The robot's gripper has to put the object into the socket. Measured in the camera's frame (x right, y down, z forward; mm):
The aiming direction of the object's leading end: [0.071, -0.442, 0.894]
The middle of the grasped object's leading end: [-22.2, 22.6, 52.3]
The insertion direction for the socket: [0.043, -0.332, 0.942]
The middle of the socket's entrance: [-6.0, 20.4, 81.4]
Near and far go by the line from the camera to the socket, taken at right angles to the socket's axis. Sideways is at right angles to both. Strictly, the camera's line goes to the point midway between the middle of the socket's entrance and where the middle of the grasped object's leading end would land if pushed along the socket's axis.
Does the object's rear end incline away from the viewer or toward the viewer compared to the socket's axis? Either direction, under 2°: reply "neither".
away
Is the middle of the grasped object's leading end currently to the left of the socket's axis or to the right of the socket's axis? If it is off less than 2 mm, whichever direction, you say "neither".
left
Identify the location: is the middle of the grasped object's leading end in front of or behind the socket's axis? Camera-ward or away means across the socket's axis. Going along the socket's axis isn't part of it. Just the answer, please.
in front
